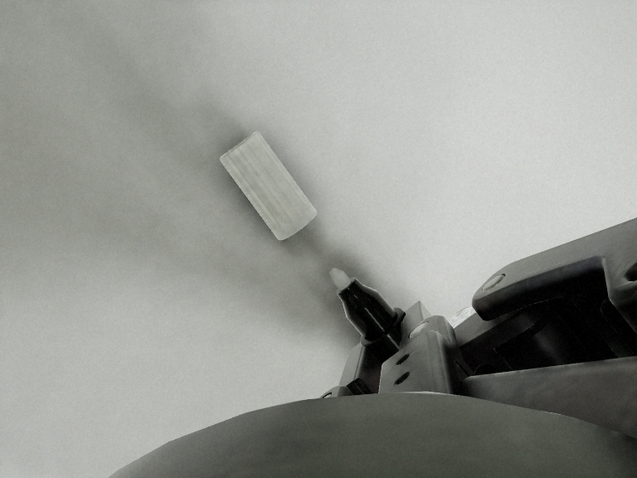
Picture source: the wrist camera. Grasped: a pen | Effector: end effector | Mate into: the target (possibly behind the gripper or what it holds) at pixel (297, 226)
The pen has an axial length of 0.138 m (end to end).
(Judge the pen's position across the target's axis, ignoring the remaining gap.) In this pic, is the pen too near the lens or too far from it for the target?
Too near

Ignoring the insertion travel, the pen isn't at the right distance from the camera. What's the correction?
Move it farther from the camera.

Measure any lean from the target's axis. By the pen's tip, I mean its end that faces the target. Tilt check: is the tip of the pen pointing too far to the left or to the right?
left

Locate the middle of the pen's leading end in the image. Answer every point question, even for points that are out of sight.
(331, 268)

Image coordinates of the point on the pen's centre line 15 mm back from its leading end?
(366, 309)

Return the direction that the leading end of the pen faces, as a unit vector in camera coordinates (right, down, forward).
[-0.64, -0.74, -0.18]

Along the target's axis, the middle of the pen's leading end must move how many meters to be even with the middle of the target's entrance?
0.0128 m
